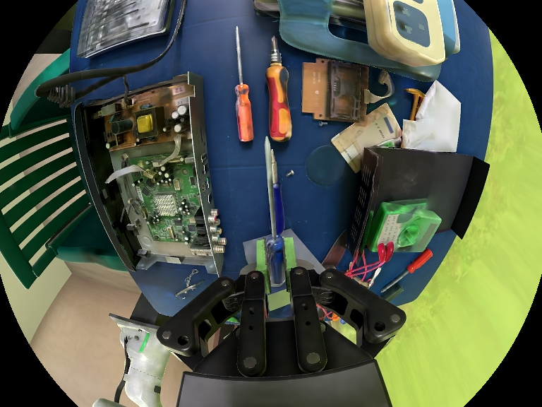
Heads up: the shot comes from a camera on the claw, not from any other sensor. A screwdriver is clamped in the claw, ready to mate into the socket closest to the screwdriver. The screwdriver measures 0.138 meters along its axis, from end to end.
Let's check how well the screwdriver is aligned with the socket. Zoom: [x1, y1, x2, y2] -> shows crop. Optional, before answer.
[210, 190, 310, 290]
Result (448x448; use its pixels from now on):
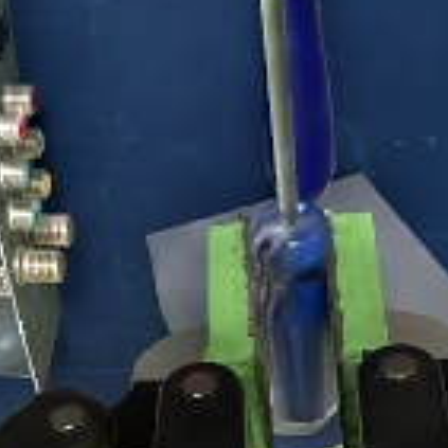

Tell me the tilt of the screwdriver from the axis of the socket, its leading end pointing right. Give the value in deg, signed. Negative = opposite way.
0.6

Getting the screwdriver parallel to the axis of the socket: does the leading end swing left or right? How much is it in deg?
left, 0.6°

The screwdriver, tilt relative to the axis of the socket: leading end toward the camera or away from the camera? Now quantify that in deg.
away, 8.1°

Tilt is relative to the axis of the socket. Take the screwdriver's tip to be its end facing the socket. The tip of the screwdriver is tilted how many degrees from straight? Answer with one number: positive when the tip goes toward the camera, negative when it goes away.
-8.1°
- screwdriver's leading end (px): x=303, y=400
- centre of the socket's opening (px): x=294, y=402
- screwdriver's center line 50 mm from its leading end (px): x=292, y=257
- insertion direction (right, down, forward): [0.06, 0.87, 0.48]
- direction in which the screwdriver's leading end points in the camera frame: [0.06, 0.80, 0.60]
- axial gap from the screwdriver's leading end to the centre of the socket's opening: 1 mm
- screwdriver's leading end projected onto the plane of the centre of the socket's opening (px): x=303, y=404
